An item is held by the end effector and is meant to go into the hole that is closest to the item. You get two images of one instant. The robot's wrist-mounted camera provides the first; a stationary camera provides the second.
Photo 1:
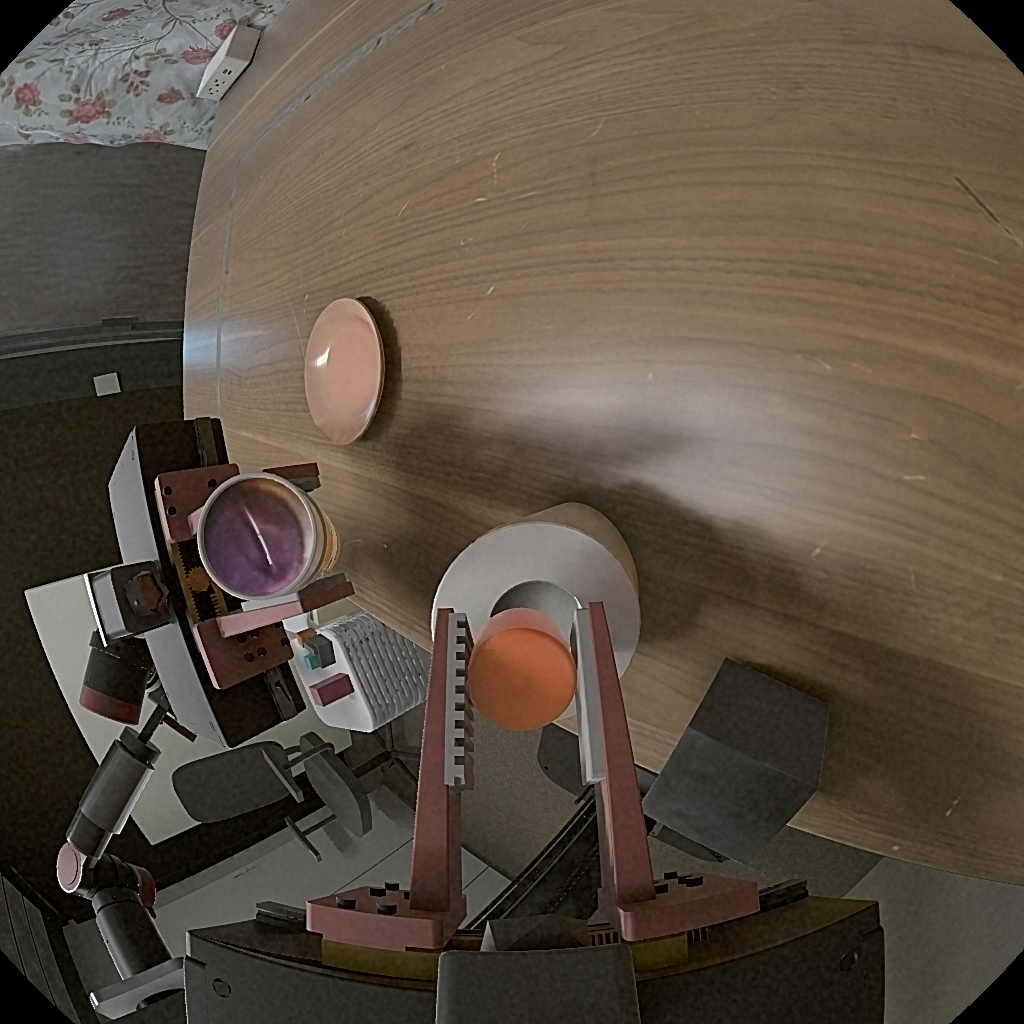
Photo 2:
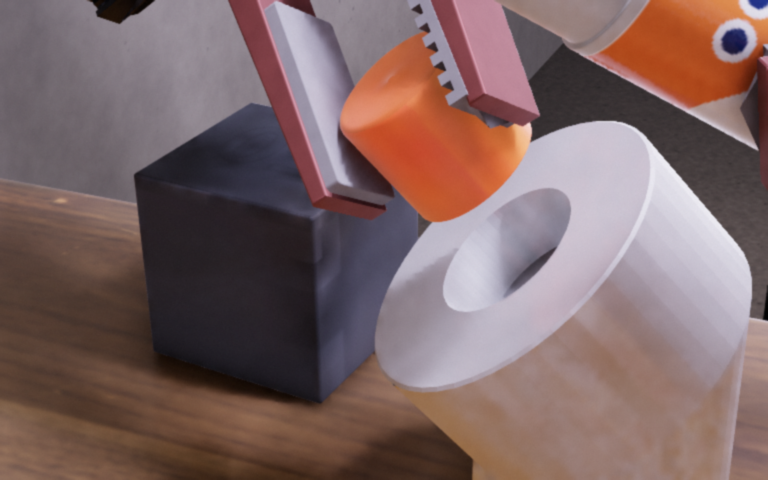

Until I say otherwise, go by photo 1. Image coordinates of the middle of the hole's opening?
(537, 628)

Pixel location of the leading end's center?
(521, 653)

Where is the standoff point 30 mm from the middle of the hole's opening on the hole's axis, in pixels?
(543, 657)

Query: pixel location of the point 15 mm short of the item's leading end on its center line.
(521, 670)

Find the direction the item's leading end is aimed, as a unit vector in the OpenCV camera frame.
[0.01, 0.01, 1.00]

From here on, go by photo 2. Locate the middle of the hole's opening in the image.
(505, 248)

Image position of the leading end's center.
(474, 168)

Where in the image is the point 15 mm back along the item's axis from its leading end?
(424, 115)

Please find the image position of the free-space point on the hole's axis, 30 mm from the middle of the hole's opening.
(406, 145)

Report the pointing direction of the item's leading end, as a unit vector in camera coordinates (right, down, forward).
[0.65, 0.64, 0.42]

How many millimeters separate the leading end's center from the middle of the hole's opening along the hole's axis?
17.1 mm

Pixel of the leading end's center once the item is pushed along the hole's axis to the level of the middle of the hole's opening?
(529, 226)

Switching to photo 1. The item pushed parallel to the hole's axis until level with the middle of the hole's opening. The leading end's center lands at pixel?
(519, 637)

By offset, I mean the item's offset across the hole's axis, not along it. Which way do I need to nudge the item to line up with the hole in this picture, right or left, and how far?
Right, 6.0 mm

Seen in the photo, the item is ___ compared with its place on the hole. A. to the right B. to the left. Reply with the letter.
B

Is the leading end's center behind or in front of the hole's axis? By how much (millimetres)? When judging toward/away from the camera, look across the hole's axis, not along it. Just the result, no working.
2.3 mm behind

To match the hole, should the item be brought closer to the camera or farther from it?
Closer

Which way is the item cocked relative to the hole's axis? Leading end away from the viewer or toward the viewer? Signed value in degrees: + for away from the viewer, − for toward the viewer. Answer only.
+1
